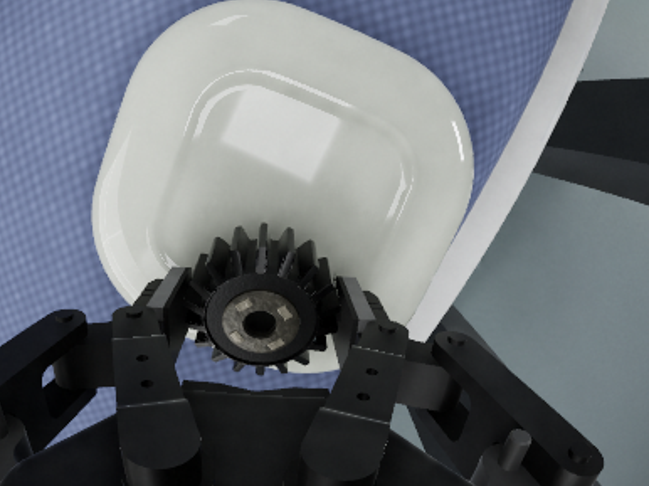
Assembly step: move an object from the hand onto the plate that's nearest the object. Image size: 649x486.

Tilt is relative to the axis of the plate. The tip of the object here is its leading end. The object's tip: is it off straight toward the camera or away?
Toward, by 10°.
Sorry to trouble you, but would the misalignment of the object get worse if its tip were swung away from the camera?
No
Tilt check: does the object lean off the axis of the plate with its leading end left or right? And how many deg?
0 degrees
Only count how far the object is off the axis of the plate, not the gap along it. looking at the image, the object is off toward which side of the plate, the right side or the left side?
the left side
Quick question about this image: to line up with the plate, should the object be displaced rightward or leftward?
It should be displaced rightward.
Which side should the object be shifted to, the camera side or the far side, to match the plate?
The camera side, 28.3 mm.
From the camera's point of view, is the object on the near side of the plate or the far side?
The far side.
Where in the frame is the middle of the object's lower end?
x=263, y=287
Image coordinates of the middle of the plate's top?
x=283, y=209
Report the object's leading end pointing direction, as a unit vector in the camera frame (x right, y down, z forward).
[0.02, -0.45, 0.89]
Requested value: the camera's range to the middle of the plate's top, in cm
15.4 cm
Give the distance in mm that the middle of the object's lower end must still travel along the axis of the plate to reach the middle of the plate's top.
Can't tell exactly when looking along the axis: roughly 0 to 16 mm. A side view would settle it.
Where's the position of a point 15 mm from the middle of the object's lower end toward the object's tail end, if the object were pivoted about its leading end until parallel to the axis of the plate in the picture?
x=261, y=304
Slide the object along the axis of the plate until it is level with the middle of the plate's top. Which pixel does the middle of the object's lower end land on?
x=263, y=283
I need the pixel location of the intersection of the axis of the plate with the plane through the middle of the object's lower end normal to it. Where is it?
x=284, y=211
